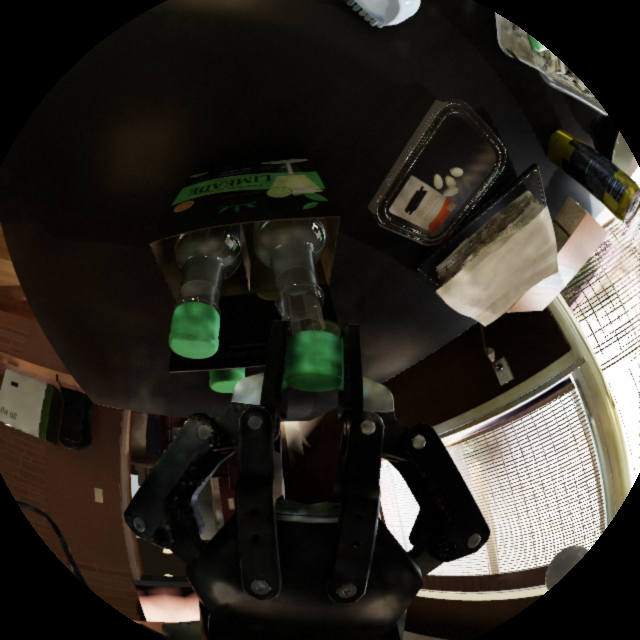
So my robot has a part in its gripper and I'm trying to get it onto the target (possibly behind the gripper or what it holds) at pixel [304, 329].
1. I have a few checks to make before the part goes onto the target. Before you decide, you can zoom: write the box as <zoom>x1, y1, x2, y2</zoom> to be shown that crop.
<zoom>250, 280, 370, 400</zoom>
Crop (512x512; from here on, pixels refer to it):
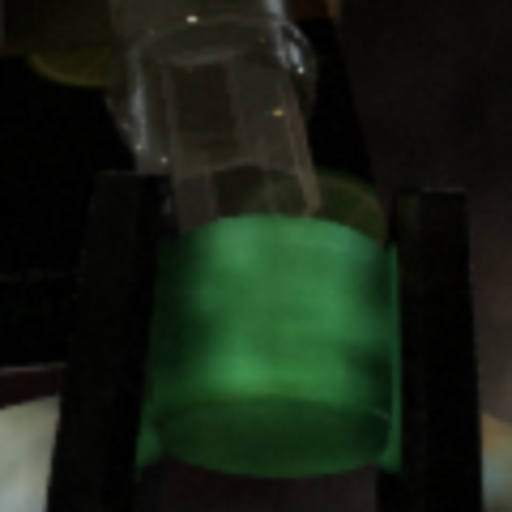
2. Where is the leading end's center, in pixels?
[277, 275]
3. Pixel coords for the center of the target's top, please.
[232, 210]
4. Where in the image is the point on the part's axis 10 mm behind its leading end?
[274, 362]
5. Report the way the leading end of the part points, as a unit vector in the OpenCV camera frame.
[0.02, -0.83, 0.56]
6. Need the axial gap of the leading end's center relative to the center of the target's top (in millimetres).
10
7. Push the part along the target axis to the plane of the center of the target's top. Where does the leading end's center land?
[262, 198]
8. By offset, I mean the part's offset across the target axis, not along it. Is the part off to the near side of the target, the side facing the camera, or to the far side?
near
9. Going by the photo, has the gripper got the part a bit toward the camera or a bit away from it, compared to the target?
A bit toward the camera, 1 mm.
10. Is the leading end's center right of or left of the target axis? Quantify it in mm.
3 mm right
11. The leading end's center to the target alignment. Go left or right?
Left
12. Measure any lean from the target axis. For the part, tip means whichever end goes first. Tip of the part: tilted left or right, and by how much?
Right by 12°
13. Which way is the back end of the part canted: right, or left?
It's canted left.
